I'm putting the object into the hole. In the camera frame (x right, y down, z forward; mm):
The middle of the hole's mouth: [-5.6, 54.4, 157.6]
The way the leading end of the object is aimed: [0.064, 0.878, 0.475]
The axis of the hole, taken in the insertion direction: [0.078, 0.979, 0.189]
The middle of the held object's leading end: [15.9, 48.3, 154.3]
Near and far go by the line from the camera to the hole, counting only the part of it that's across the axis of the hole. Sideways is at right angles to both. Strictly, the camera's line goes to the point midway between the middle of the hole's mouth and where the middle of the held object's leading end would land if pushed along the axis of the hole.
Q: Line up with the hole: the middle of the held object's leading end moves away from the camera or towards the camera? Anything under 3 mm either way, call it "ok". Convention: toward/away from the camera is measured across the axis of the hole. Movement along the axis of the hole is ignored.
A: ok

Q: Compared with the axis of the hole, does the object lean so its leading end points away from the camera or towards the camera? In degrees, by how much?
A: Away, 17°

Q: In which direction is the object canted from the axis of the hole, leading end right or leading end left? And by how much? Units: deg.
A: 0°

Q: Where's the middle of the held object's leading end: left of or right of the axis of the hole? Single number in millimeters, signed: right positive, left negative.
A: +21.9
